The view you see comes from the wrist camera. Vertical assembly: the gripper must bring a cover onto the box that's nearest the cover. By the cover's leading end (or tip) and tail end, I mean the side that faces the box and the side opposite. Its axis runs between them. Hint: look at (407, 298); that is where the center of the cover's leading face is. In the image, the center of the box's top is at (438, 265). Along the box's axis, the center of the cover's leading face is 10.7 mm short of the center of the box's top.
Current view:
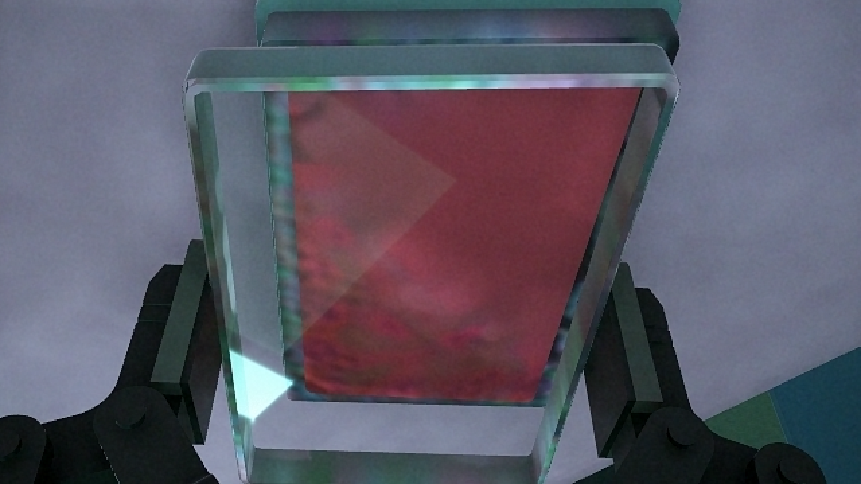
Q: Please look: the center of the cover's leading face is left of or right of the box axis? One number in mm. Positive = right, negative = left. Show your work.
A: Leading end at (407, 298), box at (438, 265)
Gap along the axis ≈ 10.7 mm
Pushed straight on, it lands at (406, 262)
Its miss has a component of 31.0 px left
Scale that way ≈ 4.34 px/mm
Offset = 31.0 / 4.34 = 7.1 mm
Final answer: -7.1
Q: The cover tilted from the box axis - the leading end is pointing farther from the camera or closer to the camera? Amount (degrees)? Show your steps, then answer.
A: If it were straight, the cover would be seen about 51° from end-on
It's seen about 47° from end-on
Its tail end leans 51 - 47 = 4° closer to the camera, so its leading end points farther from the camera
Final answer: 4 degrees farther
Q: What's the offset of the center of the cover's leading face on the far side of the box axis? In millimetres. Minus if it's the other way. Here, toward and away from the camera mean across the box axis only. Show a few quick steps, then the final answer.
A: Leading end at (407, 298), box at (438, 265)
Gap along the axis ≈ 10.7 mm
Pushed straight on, it lands at (406, 262)
Its miss has a component of 3.8 px closer to the camera
Scale that way ≈ 2.89 px/mm
Offset = 3.8 / 2.89 = 1.3 mm
Final answer: -1.3
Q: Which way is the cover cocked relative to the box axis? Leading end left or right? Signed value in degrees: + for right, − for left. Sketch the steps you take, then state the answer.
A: Leading end at (407, 298)
10 mm back along its center line: (406, 333)
If it were straight, that would be at (407, 335)
The difference has a component of 0.2 px left
At about 4.76 px/mm, that's 0.2 / 4.76 = 0.0 mm
Its tail end leans asin(0.0 / 10) = 0° that way
Final answer: 0
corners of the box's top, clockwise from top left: (247, 16), (684, 44), (547, 409), (286, 403)
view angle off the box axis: 48 degrees
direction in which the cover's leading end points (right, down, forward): [-0.02, -0.68, 0.74]
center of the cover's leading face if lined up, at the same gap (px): (439, 301)
